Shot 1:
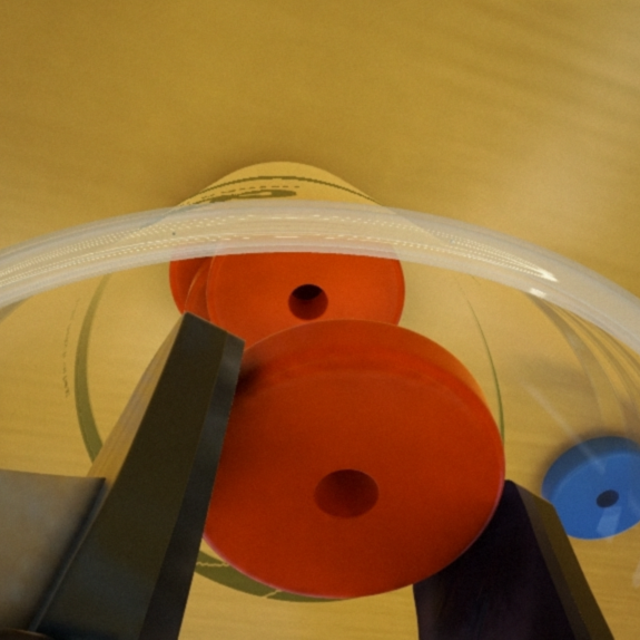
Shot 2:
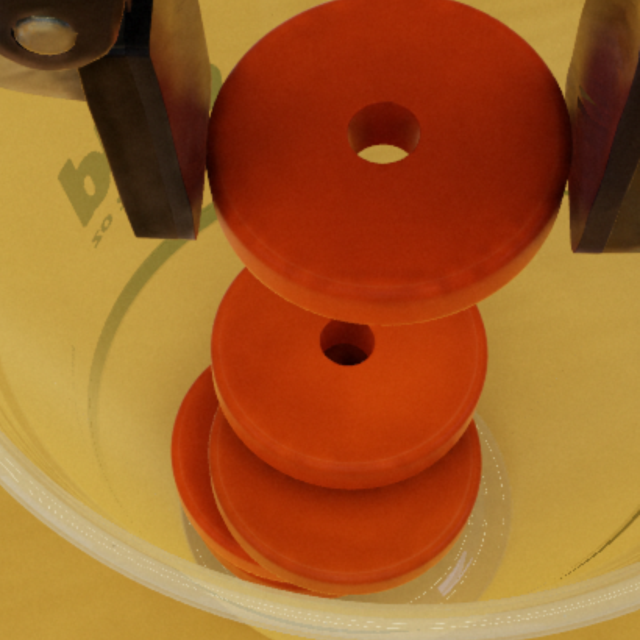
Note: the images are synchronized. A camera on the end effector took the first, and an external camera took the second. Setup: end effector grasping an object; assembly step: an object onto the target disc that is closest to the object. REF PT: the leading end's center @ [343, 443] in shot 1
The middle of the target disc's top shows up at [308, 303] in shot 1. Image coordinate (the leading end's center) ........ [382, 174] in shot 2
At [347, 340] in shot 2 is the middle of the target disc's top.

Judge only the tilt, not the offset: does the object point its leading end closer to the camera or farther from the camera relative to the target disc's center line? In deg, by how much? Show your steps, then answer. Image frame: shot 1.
If it were straight, the object would be seen about 39° from end-on
It's seen about 39° from end-on
Its tail end leans 39 - 39 = 0°
Answer: 0°
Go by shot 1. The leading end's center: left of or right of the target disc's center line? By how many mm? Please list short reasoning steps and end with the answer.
Leading end at [343, 443], target disc at [308, 303]
Gap along the axis ≈ 42.0 mm
Pushed straight on, it lands at [321, 302]
Its miss has a component of 13.2 px right
Scale that way ≈ 5.28 px/mm
Offset = 13.2 / 5.28 = 2.5 mm
Answer: Right, 2.5 mm
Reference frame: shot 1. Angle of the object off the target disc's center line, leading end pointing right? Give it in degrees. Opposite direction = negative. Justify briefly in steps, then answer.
Leading end at [343, 443]
10 mm back along its center line: [347, 500]
If it were straight, that would be at [352, 499]
The difference has a component of 5.5 px left
At about 8.74 px/mm, that's 5.5 / 8.74 = 0.6 mm
Its tail end leans asin(0.6 / 10) = 3° that way, so its leading end points right
Answer: 3
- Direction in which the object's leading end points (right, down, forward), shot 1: [-0.06, -0.47, 0.88]
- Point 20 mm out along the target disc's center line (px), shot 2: [353, 274]
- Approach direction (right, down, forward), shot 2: [0.16, 0.45, 0.88]
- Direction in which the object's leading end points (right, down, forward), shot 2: [0.21, 0.41, 0.89]
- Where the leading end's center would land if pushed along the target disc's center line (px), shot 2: [363, 332]
